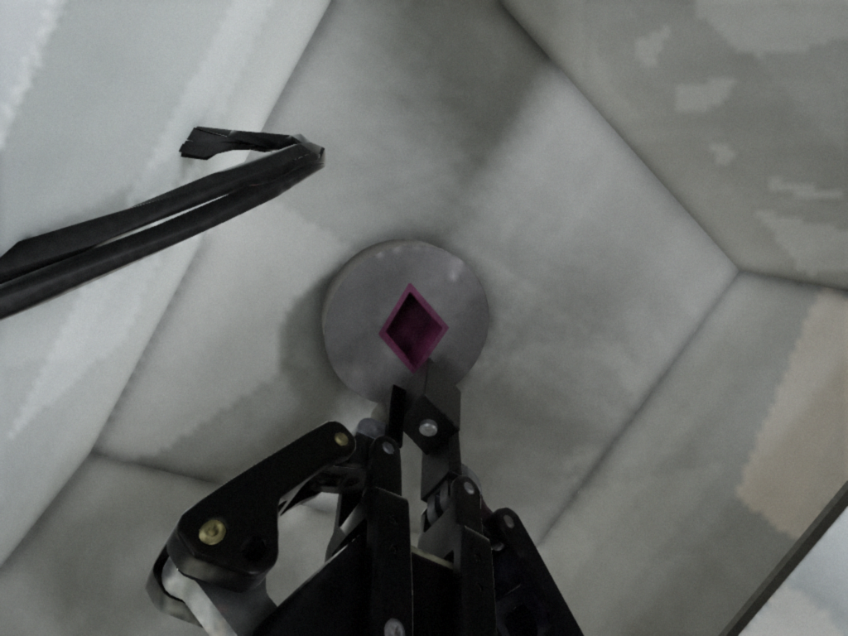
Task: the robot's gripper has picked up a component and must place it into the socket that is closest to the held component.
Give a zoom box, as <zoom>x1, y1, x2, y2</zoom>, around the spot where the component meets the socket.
<zoom>310, 240, 580, 510</zoom>
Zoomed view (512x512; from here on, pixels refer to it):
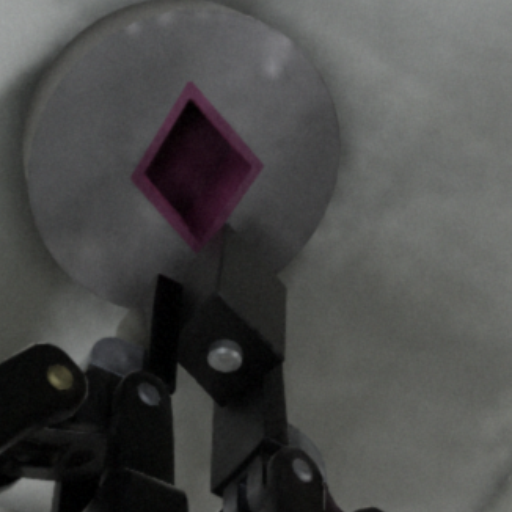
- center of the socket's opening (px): [195, 172]
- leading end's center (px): [228, 280]
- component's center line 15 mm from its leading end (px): [223, 323]
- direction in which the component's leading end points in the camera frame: [0.10, -0.53, 0.84]
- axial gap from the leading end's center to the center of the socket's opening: 15.4 mm
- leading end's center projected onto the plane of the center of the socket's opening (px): [211, 254]
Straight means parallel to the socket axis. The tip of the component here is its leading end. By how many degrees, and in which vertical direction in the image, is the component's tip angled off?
13° up
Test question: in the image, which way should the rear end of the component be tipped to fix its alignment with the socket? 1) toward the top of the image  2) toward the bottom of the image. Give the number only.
1
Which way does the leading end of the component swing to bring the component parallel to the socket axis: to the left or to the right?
left
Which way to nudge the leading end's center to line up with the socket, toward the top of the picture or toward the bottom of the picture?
up
